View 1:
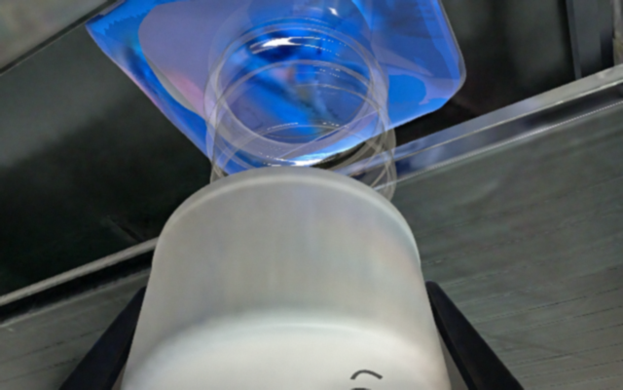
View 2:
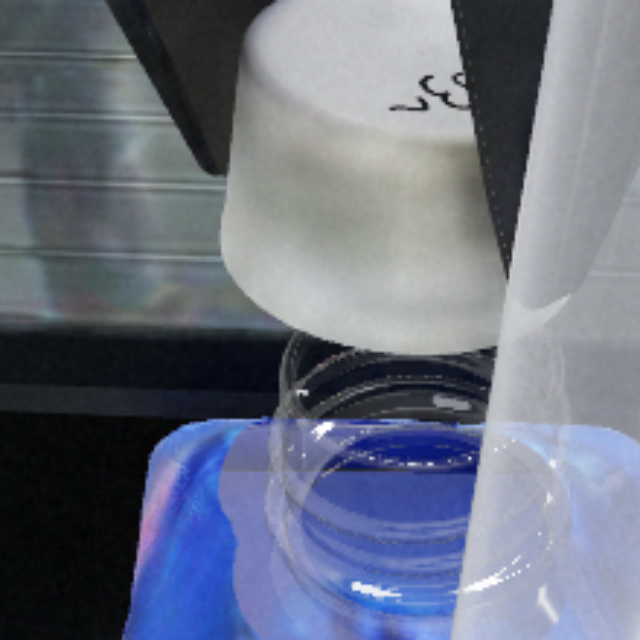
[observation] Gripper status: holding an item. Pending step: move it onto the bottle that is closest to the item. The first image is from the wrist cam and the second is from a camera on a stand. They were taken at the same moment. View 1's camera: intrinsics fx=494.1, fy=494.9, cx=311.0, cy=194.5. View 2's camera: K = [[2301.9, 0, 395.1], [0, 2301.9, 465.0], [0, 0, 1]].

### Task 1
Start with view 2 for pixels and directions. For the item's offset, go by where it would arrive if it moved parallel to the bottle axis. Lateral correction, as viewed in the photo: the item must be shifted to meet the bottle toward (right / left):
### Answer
Right
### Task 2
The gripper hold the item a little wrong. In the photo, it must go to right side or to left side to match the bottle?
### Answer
Right side
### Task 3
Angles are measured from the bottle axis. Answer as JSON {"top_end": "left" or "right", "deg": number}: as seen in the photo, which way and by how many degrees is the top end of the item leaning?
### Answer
{"top_end": "right", "deg": 6}
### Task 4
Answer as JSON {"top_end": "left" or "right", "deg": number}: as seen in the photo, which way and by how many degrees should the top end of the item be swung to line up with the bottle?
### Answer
{"top_end": "left", "deg": 6}
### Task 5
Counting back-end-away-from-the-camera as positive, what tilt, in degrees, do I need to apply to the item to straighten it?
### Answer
-10 degrees
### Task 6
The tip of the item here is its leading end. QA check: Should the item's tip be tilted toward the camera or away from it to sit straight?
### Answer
The tip should be tilted 10° away from the camera.
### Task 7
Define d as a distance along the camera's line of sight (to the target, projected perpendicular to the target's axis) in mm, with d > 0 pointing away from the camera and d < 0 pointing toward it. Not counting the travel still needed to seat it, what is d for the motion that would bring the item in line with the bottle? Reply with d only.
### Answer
-1
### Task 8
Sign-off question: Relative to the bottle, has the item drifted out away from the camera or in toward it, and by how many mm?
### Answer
Out away from the camera, 1 mm
